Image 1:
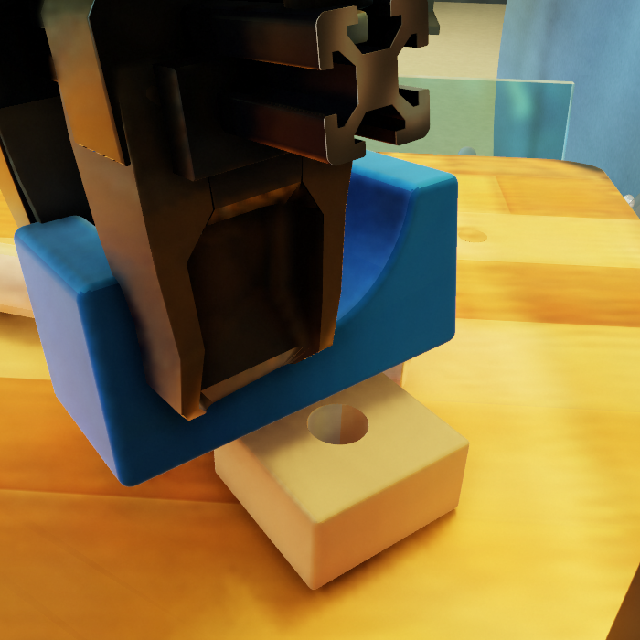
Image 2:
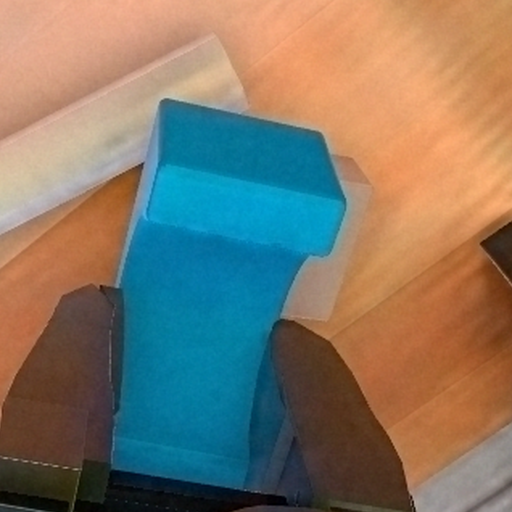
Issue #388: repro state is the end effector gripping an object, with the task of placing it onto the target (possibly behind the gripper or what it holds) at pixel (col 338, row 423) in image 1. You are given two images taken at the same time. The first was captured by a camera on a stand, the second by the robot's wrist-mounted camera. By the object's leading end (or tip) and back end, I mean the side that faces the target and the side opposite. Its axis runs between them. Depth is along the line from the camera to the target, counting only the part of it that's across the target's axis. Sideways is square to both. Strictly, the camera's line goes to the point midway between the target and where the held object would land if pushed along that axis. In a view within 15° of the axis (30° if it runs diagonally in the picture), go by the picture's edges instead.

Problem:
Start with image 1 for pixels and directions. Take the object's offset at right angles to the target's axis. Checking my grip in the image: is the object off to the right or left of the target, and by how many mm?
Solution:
Left, 12.2 mm

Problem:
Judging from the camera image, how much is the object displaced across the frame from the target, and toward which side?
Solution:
12.2 mm toward the left

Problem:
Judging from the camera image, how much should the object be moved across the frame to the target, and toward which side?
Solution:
12.2 mm toward the right

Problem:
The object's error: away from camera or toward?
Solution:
Away from the camera.

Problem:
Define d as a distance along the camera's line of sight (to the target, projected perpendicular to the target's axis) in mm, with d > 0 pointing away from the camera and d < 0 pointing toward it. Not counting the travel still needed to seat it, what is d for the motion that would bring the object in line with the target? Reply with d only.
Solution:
-9.3

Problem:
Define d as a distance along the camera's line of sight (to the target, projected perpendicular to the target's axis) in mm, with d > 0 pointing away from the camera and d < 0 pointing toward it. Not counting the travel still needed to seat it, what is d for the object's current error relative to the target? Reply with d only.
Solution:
9.3

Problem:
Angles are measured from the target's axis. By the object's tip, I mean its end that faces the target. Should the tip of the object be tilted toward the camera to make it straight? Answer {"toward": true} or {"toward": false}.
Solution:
{"toward": false}

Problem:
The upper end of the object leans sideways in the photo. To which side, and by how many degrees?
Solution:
Left, 5°
